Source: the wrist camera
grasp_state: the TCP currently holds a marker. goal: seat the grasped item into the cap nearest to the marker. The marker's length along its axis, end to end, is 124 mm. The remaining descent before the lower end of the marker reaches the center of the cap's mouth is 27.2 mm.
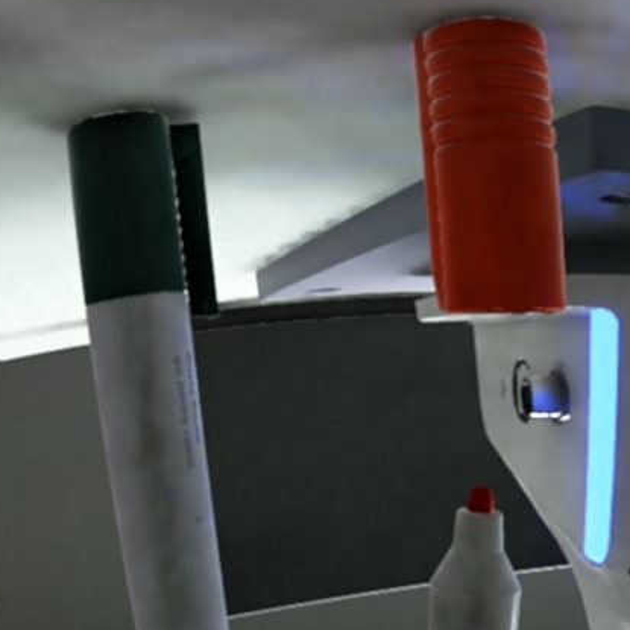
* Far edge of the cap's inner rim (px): (504, 312)
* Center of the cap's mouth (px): (504, 310)

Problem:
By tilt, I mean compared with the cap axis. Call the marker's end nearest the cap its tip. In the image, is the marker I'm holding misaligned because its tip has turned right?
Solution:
Yes

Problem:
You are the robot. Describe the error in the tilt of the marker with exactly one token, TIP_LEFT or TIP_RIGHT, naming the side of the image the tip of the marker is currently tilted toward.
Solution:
TIP_RIGHT

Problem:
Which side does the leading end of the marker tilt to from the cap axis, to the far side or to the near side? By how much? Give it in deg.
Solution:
0°
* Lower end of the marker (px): (481, 486)

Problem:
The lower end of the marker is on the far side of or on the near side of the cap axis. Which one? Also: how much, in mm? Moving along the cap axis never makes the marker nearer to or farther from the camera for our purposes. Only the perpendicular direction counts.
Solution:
Unclear from this view: probably between 11.0 mm to the near side and 13.0 mm to the far side. I'd look again from closer, or from another side.
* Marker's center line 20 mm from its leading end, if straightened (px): (486, 607)
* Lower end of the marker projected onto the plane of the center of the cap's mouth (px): (469, 313)
